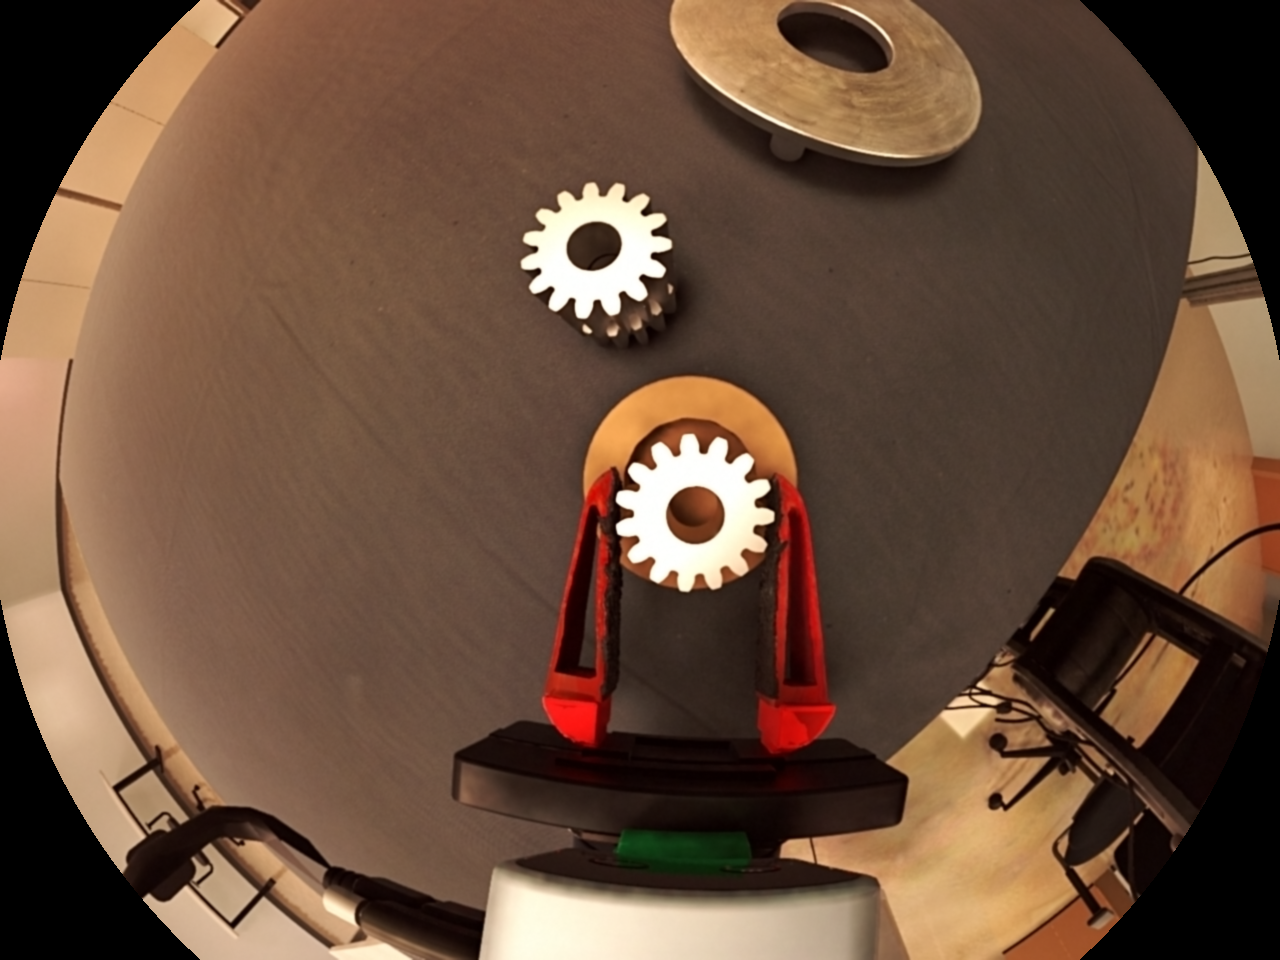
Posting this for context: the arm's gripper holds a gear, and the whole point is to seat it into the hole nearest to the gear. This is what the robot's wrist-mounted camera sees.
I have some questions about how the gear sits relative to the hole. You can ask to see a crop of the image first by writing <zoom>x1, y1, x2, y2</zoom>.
<zoom>520, 380, 790, 650</zoom>
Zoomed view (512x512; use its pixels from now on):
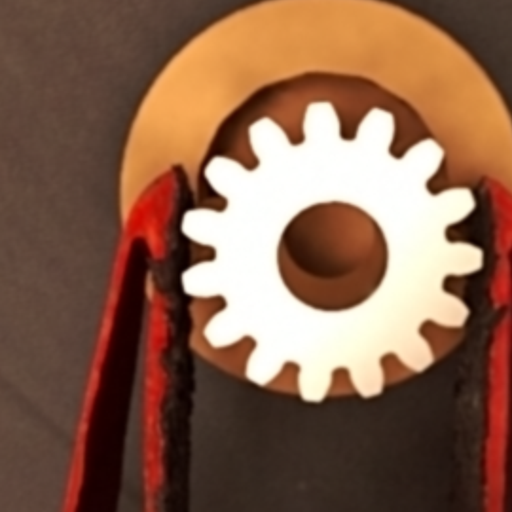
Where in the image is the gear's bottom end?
[328, 233]
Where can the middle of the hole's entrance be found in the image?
[323, 200]
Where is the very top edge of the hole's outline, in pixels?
[325, 70]
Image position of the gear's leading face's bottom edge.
[325, 356]
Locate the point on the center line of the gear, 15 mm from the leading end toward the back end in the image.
[330, 246]
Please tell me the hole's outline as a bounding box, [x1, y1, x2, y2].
[197, 71, 451, 324]
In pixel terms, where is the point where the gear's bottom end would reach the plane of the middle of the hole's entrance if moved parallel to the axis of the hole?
[328, 226]
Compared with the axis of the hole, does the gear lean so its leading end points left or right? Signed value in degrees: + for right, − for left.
0
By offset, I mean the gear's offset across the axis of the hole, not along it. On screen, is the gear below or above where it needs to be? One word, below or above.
below
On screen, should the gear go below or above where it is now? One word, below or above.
above
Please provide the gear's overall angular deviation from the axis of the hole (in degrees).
2
